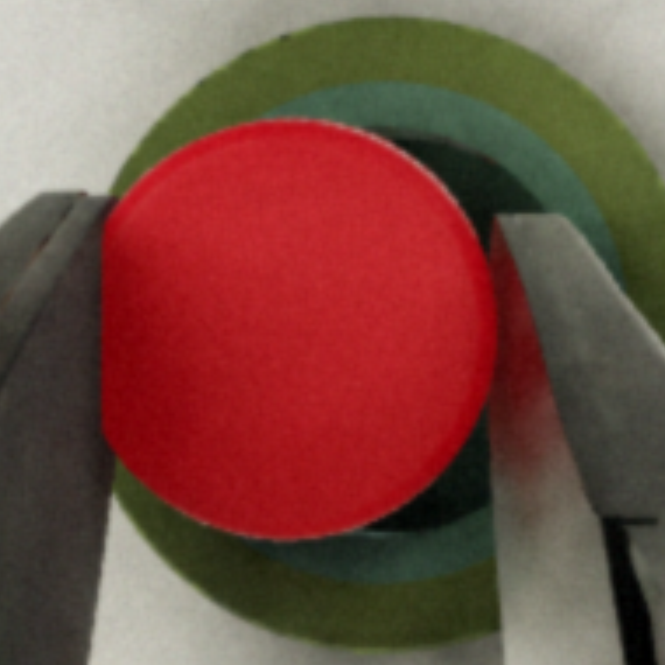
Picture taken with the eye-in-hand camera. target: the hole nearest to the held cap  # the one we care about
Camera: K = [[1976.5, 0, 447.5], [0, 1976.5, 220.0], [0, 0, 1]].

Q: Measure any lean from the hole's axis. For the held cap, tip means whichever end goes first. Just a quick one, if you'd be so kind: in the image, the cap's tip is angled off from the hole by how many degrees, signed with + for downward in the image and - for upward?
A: -8°
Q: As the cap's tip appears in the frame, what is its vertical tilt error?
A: Tip tilted up
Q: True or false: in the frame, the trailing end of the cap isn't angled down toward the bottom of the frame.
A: False
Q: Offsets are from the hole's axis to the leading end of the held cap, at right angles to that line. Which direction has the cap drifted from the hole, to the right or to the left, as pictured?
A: It has drifted to the left.
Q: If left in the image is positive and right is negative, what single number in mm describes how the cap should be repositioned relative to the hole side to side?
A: -4.4 mm
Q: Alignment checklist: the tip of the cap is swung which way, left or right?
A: left
